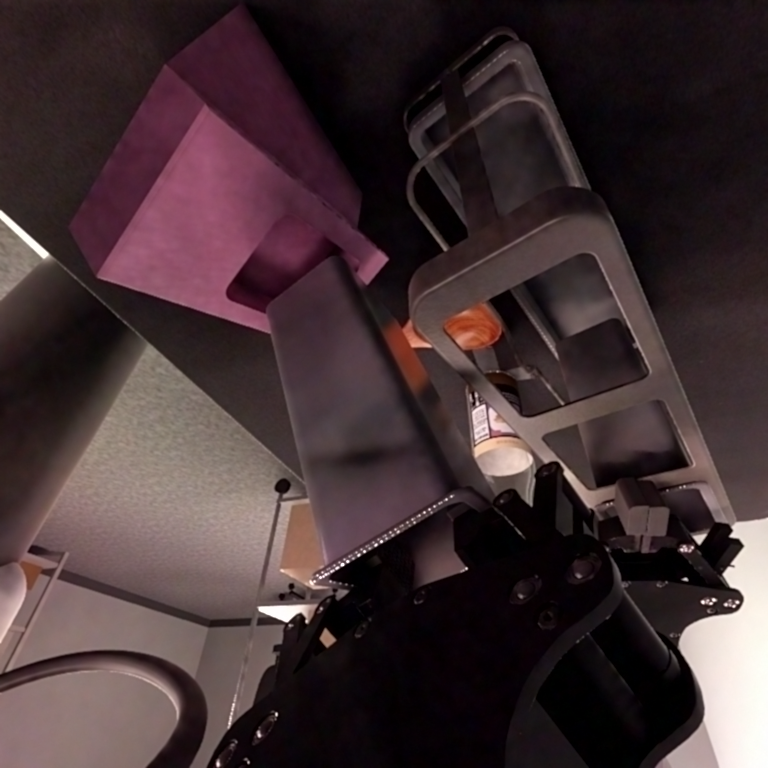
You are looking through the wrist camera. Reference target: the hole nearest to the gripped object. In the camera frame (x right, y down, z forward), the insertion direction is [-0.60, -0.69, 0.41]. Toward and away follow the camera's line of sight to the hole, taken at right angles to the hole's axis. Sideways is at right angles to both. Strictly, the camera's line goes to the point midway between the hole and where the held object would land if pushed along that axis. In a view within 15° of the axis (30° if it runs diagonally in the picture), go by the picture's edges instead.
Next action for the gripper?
Tilt the gripped object's rear end 13° to the right and 17° further from the camera, pivoting on its leading end. Roll it 9° anticlockwise, as seen from its rear end. Shift the gripped object 0.8 mm to the left and 18.5 mm nearer to the camera. Then guide it straight in.
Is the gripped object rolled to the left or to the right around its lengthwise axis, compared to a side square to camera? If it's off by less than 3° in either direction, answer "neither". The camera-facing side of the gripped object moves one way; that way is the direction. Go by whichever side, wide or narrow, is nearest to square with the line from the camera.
Left
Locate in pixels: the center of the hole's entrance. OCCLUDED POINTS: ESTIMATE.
(299, 278)
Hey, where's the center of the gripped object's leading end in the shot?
(336, 318)
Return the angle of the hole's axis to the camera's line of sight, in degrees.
49°
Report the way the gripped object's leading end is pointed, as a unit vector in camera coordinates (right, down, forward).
[-0.32, -0.71, 0.63]
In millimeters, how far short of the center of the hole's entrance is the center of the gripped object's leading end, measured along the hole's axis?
16.5 mm
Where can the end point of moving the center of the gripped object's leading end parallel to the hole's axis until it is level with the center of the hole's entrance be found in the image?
(317, 297)
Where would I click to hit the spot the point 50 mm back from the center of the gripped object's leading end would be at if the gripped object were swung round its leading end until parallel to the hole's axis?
(400, 390)
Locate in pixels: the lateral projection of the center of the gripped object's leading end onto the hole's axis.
(318, 301)
